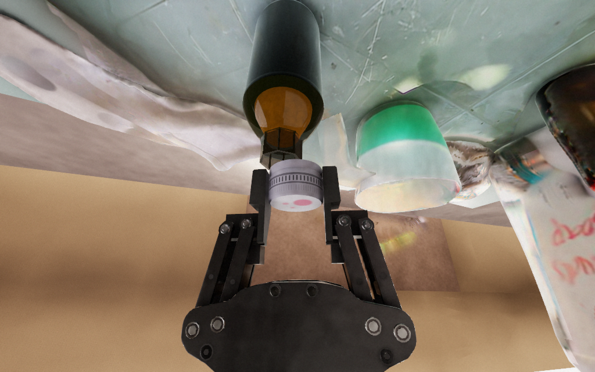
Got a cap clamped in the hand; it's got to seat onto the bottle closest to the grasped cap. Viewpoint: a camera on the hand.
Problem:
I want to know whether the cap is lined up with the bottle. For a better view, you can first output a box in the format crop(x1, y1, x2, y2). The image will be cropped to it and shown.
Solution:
crop(240, 120, 360, 240)
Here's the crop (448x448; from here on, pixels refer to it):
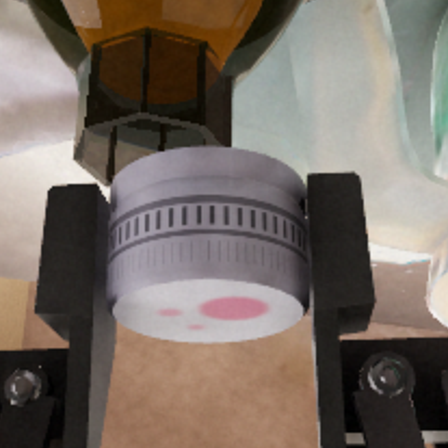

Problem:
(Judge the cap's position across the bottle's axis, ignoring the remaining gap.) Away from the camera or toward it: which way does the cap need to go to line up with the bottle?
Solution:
toward

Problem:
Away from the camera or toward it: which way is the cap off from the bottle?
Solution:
away

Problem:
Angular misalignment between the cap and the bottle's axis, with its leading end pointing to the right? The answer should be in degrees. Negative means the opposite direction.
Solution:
-1.2

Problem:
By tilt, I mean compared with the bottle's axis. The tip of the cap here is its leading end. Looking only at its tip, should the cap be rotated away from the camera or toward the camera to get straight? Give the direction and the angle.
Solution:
Away from the camera, 1.5°

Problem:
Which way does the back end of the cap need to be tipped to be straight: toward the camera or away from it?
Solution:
The back end needs to be tipped toward the camera.

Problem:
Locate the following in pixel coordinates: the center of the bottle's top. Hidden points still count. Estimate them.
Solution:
(152, 159)

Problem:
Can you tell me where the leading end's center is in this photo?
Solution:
(207, 196)

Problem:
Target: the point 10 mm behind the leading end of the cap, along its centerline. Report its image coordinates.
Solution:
(208, 258)

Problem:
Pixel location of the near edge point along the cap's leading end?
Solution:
(213, 145)

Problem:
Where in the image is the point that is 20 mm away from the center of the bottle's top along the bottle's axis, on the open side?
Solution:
(145, 283)

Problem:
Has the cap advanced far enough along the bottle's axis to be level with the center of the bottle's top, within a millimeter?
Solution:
No

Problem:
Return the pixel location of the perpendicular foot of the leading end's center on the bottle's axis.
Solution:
(150, 188)

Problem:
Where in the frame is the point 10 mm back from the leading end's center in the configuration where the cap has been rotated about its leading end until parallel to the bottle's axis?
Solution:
(206, 257)

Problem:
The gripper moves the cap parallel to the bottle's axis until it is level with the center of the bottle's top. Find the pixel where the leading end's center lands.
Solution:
(208, 167)
